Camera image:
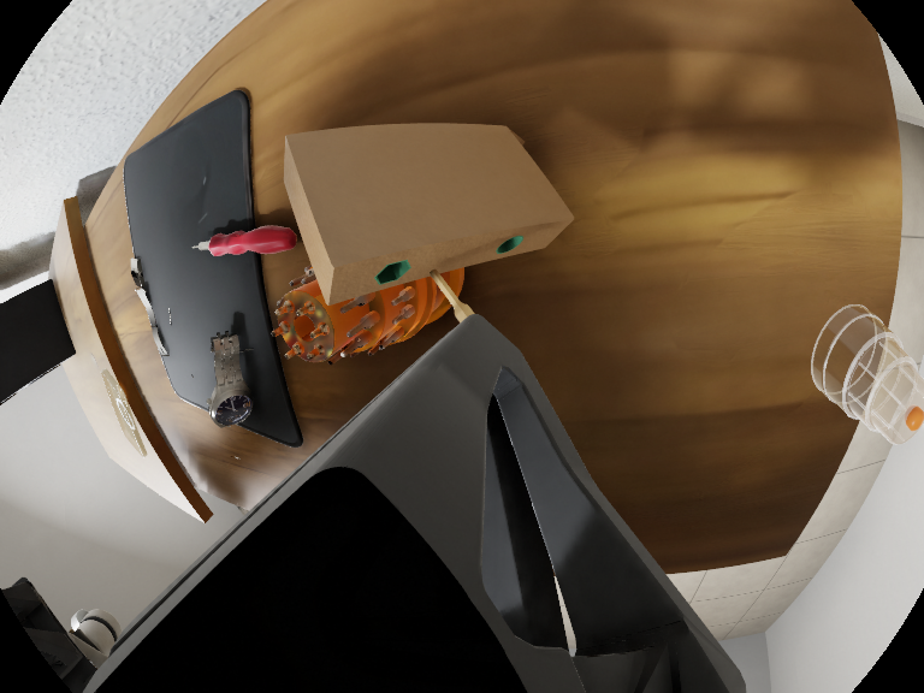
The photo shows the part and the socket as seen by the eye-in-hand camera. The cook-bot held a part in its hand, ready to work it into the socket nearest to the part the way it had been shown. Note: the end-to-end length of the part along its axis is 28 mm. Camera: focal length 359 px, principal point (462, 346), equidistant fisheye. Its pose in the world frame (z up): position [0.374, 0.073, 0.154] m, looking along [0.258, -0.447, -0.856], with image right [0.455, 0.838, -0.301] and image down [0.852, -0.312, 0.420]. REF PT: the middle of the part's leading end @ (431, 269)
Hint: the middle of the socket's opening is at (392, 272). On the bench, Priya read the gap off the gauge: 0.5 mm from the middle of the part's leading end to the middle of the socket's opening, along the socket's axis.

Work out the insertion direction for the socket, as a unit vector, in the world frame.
[-0.91, -0.17, -0.37]

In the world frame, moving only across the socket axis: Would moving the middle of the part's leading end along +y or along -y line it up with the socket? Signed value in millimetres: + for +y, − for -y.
-3.4

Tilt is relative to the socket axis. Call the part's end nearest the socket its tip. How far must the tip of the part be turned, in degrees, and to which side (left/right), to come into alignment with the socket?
9 degrees, right

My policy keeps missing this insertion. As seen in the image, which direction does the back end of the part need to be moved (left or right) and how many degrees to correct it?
Left, 9 degrees

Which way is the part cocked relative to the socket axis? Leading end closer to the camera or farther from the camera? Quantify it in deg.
Closer, 9°

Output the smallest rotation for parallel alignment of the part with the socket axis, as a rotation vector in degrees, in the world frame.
[4, -12, -3]

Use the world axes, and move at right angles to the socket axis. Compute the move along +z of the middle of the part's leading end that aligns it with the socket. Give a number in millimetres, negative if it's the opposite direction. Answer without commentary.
8.9

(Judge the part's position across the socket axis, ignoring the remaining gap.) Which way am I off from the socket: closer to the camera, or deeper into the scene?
Deeper into the scene.

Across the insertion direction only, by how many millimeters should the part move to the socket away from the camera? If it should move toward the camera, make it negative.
-6.7 mm
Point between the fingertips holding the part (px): (483, 342)
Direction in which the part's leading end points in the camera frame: [-0.59, -0.81, 0.00]
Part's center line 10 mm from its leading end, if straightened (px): (451, 309)
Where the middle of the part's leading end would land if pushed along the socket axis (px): (430, 268)
